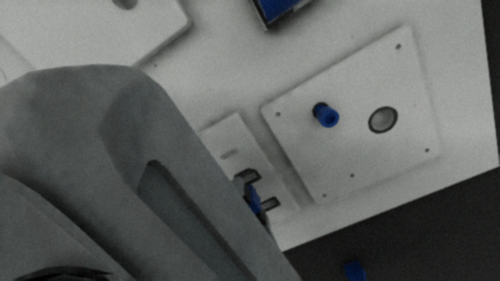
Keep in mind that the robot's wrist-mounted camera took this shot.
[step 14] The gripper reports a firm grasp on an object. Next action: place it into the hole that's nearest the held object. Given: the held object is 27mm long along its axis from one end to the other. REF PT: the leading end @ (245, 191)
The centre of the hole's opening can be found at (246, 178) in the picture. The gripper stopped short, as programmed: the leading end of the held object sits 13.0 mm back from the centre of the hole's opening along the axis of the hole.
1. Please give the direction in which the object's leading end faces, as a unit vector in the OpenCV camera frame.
[0.01, -0.30, 0.95]

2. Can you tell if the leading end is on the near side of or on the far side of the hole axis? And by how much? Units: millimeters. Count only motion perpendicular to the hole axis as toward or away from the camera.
Far side, 4 mm

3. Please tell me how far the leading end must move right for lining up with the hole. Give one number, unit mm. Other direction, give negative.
0

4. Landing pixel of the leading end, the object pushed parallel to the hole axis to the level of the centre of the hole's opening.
(245, 182)

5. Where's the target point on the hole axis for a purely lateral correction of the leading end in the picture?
(245, 187)

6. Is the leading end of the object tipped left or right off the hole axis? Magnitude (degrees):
Right, 1°
